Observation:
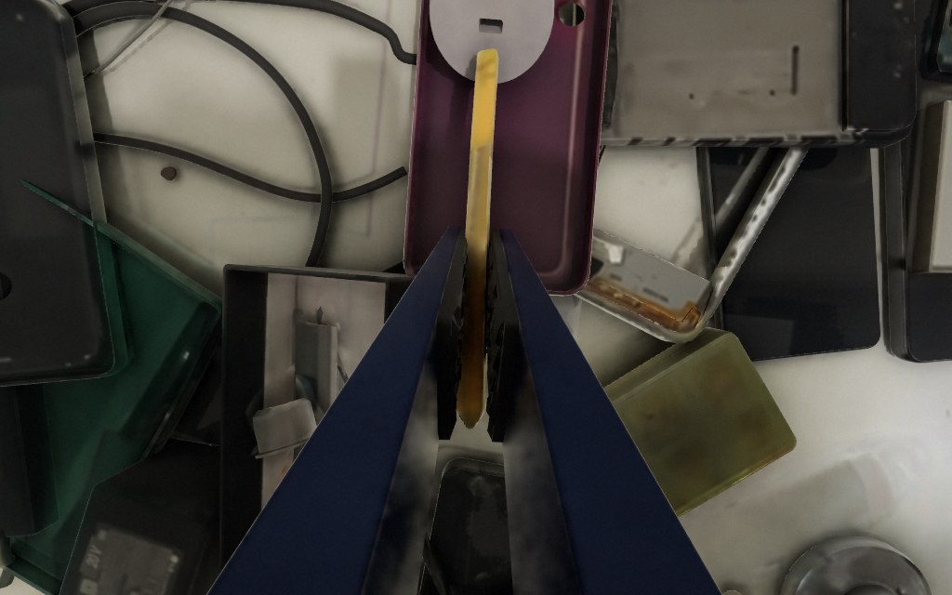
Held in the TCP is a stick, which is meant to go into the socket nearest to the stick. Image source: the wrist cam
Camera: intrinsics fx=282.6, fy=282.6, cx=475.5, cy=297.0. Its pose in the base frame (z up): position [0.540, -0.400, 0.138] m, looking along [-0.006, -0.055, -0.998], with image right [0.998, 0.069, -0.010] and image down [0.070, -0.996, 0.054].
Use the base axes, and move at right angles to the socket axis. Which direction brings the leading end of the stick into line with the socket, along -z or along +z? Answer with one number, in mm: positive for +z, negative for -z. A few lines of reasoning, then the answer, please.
Move right ≈ 0.2 mm, along [1.00, -0.01, -0.03]
Move to the far side ≈ -4.2 mm, along [-0.03, -0.28, -0.96]
z: 0.2 × -0.03 + -4.2 × -0.96 = 4.0 mm
So: 4.0
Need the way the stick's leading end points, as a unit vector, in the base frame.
[-0.02, 0.97, -0.25]
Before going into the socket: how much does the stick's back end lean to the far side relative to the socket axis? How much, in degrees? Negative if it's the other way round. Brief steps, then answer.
Leading end at (487, 52)
50 mm back along its center line: (480, 196)
If it were straight, that would be at (477, 193)
The difference has a component of 2.9 px to the far side
At about 2.07 px/mm, that's 2.9 / 2.07 = 1.4 mm
Its back end leans asin(1.4 / 50) = 2° that way, so its leading end points to the near side
So: 2
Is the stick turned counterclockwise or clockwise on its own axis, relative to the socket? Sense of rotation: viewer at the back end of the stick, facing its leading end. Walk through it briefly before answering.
Across its leading end, its midline runs from (478, 55) to (497, 50)
Matched to the socket, that would run from (477, 52) to (498, 53)
So it's rolled about 17° counterclockwise
So: counterclockwise
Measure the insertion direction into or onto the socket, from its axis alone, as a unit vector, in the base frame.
[0.00, 0.96, -0.28]
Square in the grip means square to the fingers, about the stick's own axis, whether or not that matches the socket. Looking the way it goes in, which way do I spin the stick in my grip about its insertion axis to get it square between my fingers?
Clockwise
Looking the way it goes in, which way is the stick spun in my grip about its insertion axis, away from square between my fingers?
Counterclockwise
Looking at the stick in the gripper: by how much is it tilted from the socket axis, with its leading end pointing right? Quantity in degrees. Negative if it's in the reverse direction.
-1
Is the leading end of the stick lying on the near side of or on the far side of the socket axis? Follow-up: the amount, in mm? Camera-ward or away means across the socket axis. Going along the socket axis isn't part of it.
4.2 mm to the far side
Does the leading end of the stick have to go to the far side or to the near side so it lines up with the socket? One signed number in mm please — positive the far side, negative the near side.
-4.2
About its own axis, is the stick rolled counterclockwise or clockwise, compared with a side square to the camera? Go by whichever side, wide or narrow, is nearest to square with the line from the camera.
counterclockwise
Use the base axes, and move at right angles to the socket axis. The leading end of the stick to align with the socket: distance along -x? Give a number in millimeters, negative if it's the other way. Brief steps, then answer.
Move right ≈ 0.2 mm, along [1.00, -0.01, -0.03]
Move to the far side ≈ -4.2 mm, along [-0.03, -0.28, -0.96]
x: 0.2 × 1.0 + -4.2 × -0.03 = 0.3 mm
So: -0.3
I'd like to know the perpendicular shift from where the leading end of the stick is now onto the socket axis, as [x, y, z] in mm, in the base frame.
[0.4, 1.2, 4.1]
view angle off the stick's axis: 38 deg
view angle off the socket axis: 33 deg
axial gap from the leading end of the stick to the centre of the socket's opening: 4.7 mm
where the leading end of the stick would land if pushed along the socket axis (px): (488, 41)
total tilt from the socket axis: 2 deg
